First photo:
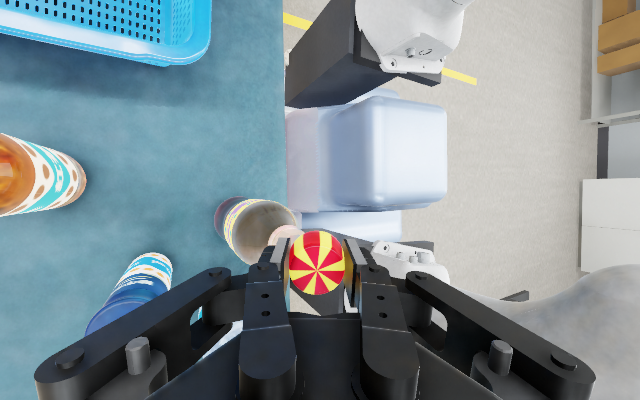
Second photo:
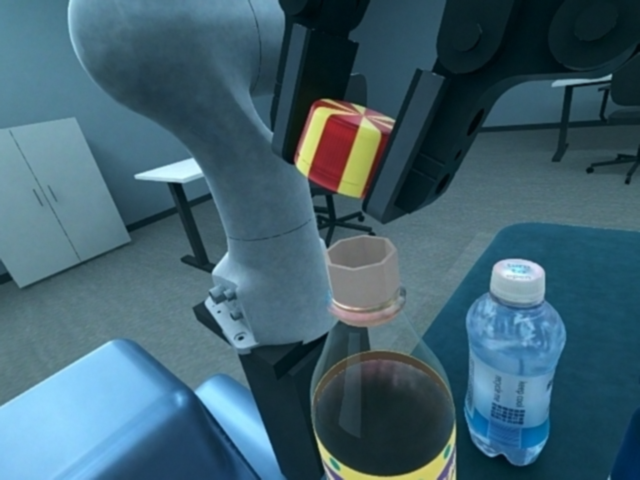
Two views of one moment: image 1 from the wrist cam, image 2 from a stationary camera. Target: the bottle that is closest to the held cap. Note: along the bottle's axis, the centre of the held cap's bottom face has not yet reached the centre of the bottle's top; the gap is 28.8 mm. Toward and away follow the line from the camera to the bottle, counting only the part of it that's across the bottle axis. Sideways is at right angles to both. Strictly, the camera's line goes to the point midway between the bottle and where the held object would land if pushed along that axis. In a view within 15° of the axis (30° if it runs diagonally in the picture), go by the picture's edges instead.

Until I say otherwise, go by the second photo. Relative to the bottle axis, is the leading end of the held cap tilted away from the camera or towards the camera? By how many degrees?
9 degrees away
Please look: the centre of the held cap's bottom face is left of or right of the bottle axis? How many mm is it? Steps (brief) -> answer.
Leading end at [343, 173], bottle at [359, 250]
Gap along the axis ≈ 28.8 mm
Pushed straight on, it lands at [355, 253]
Its miss has a component of 4.3 px left
Scale that way ≈ 2.87 px/mm
Offset = 4.3 / 2.87 = 1.5 mm
Answer: 1.5 mm left
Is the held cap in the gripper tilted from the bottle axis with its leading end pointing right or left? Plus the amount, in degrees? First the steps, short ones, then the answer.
Leading end at [343, 173]
10 mm back along its center line: [354, 142]
If it were straight, that would be at [338, 140]
The difference has a component of 14.7 px right
At about 3.38 px/mm, that's 14.7 / 3.38 = 4.3 mm
Its rear end leans asin(4.3 / 10) = 25° that way, so its leading end points left
Answer: 25 degrees left
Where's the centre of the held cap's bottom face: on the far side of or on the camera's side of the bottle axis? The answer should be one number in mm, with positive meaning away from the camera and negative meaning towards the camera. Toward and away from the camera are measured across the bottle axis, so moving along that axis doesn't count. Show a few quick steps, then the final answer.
The second photo: leading end at [343, 173], bottle at [359, 250]
The first photo: leading end at [316, 256], bottle at [297, 250]
Let g be the gap along the axis, d the offset away from the second photo's camera, and s the offset to the right in the second photo
s ≈ -1.5 mm
In the second photo it looks 24.7 mm out along the axis: 0.89 g + 0.46 d = 24.7
In the first photo it looks 11.4 mm out along the axis: 0.43 g + 0.85 d - 0.31 s = 11.4
Solving: g = 28.6 mm, d = -1.6 mm
Answer: -1.6
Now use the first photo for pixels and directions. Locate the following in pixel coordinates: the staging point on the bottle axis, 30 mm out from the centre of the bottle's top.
[317, 260]
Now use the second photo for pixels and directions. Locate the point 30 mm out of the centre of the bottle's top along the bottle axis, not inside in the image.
[347, 167]
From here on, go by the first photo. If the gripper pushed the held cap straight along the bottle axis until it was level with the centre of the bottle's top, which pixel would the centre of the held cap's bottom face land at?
[297, 247]
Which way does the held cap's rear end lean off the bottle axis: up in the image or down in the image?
down
